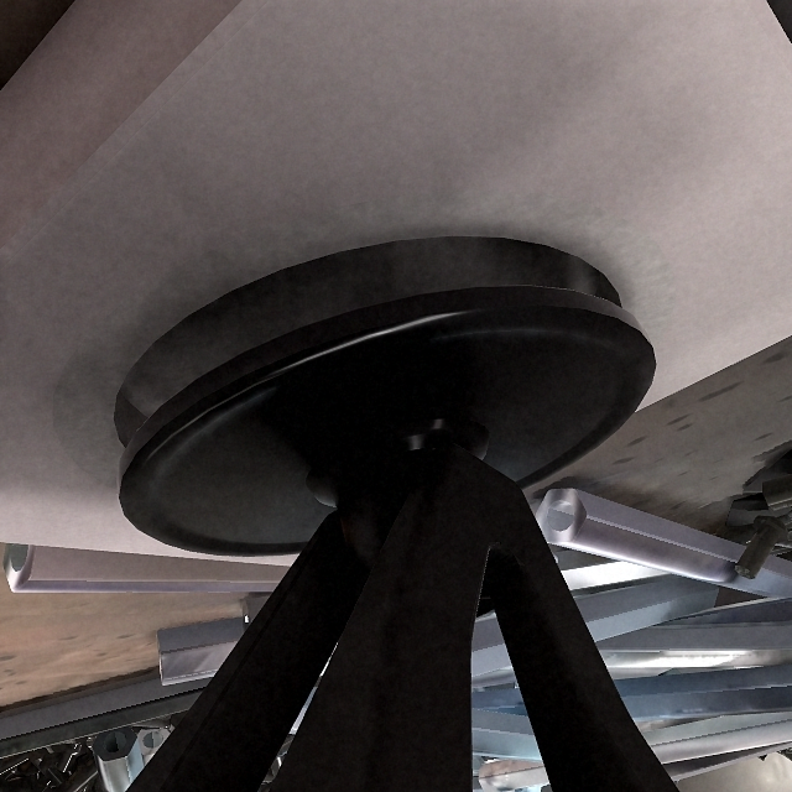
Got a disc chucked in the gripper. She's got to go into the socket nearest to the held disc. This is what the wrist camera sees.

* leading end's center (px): (391, 437)
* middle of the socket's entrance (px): (377, 395)
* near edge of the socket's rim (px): (341, 251)
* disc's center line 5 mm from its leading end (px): (400, 469)
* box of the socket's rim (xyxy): [113, 235, 623, 496]
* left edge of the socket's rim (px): (131, 456)
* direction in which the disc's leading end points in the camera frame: [-0.26, -0.87, 0.41]
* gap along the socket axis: 9.0 mm
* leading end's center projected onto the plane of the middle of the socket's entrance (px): (378, 383)
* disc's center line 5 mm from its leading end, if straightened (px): (399, 469)
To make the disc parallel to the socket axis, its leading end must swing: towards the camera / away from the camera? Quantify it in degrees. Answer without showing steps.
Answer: 1.1 degrees away
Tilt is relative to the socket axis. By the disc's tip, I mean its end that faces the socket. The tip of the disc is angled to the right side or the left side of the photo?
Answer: It is angled to the left side.
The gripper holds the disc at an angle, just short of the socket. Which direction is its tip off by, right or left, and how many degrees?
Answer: Left, 1.8 degrees
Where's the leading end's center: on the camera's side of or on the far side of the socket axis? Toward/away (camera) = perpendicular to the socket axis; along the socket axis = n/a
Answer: camera's side
